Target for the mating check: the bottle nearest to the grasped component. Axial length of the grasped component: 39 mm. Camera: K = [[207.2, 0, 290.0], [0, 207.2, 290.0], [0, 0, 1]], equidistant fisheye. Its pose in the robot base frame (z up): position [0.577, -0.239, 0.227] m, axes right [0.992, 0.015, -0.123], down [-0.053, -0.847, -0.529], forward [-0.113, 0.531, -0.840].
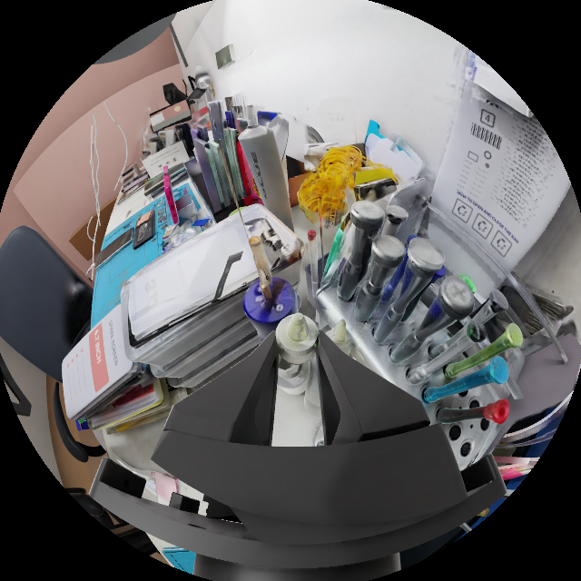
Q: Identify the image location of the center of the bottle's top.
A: [284, 359]

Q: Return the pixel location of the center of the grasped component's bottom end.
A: [296, 346]

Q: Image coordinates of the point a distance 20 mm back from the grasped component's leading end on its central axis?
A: [296, 333]

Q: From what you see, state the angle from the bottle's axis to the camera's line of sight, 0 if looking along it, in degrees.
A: 16°

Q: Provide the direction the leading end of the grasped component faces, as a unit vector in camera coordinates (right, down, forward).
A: [0.02, 0.58, 0.81]

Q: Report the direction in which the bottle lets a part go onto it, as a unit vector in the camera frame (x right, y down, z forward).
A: [0.12, 0.53, 0.84]

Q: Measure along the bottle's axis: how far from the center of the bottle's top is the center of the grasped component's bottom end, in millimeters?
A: Can't tell exactly at this size: probably 13 to 29 mm. A closer look would settle it.

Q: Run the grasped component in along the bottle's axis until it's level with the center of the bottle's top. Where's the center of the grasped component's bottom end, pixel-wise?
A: [299, 356]

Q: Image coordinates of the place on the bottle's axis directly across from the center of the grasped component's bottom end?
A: [278, 350]

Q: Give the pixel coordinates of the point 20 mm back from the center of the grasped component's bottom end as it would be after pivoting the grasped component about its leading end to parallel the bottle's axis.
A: [292, 335]

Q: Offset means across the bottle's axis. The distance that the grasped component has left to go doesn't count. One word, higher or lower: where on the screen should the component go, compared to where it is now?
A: lower

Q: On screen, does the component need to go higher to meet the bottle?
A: No

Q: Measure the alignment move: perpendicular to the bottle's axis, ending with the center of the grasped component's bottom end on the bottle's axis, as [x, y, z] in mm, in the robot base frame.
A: [-10.8, -2.0, 0.0]

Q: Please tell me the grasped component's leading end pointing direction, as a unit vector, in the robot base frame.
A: [-0.10, -0.06, -0.99]

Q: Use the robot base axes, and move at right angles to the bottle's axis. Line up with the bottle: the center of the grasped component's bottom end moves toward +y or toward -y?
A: -y

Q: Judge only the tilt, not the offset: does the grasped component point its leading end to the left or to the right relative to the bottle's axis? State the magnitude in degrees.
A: Left, 6°

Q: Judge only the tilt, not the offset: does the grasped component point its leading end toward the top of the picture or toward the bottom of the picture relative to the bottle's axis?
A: Down

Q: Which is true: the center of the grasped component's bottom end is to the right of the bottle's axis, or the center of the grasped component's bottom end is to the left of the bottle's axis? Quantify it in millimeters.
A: Right, 11 mm

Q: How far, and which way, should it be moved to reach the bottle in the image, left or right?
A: 11 mm left

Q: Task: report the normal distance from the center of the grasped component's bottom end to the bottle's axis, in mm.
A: 11 mm
